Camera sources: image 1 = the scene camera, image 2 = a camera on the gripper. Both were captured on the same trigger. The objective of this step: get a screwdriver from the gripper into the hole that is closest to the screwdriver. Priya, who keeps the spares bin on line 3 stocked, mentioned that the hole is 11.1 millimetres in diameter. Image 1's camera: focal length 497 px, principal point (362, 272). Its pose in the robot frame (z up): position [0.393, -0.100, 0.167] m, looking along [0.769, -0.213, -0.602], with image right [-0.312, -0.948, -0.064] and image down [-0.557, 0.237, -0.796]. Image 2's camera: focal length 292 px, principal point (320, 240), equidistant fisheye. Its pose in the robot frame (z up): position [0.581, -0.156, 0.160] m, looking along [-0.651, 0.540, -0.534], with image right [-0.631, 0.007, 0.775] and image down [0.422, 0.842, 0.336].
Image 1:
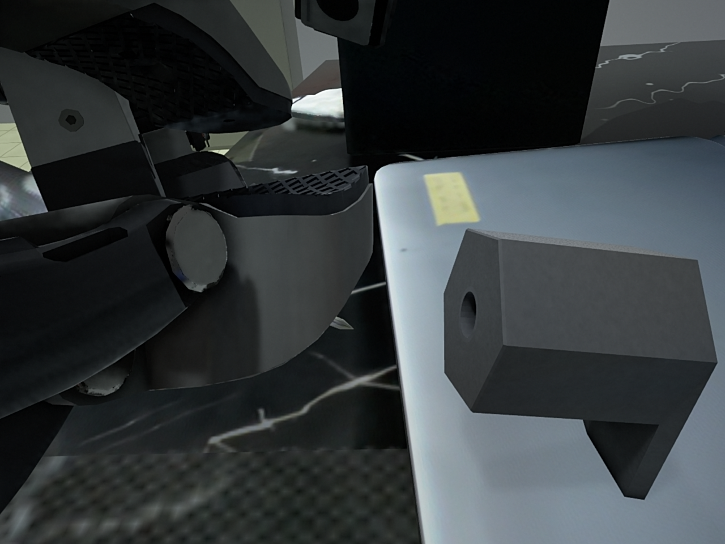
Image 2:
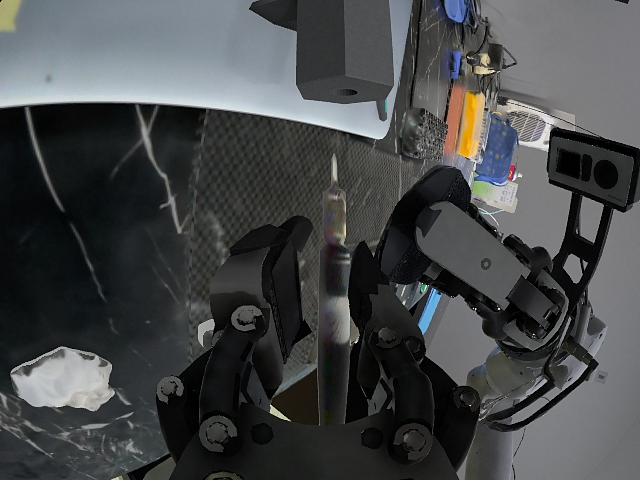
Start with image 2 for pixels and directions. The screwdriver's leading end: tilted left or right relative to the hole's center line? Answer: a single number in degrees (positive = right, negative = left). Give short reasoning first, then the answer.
Leading end at (334, 152)
50 mm back along its center line: (334, 265)
If it were straight, that would be at (333, 260)
The difference has a component of 1.6 px right
At about 2.23 px/mm, that's 1.6 / 2.23 = 0.7 mm
Its tail end leans asin(0.7 / 50) = 1° that way, so its leading end points left
Final answer: -1
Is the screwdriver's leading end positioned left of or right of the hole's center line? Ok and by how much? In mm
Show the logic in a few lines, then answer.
Leading end at (334, 152), hole at (344, 92)
Gap along the axis ≈ 26.9 mm
Pushed straight in, it lands at (333, 95)
Its miss has a component of 11.0 px left
Scale that way ≈ 2.25 px/mm
Offset = 11.0 / 2.25 = 4.9 mm
Final answer: 4.9 mm left
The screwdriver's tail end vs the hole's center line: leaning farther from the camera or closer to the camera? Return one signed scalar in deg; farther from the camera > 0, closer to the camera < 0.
-17
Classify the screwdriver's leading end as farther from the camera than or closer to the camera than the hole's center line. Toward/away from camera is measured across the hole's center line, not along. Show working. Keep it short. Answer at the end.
Image 2: leading end at (334, 152), hole at (344, 92)
Image 1: leading end at (354, 329), hole at (467, 314)
Let g be the gap along the axis, d the offset away from image 2's camera, and s the offset to the right in image 2
s ≈ -4.9 mm
In image 2 it looks 27.1 mm out along the axis: 0.96 g + 0.28 d + 0.01 s = 27.1
In image 1 it looks 5.9 mm across the axis (down is positive): 0.96 d - 0.28 s = 5.9
Solving: g = 26.9 mm, d = 4.7 mm
Final answer: Farther
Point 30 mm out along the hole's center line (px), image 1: (344, 303)
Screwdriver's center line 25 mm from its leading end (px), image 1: (256, 291)
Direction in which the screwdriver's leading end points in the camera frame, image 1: [0.93, 0.36, 0.03]
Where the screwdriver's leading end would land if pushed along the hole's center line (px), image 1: (461, 337)
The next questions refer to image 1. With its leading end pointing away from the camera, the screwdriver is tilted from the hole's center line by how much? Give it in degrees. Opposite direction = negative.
-3
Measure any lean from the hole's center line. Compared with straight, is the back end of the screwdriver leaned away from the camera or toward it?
Away from the camera
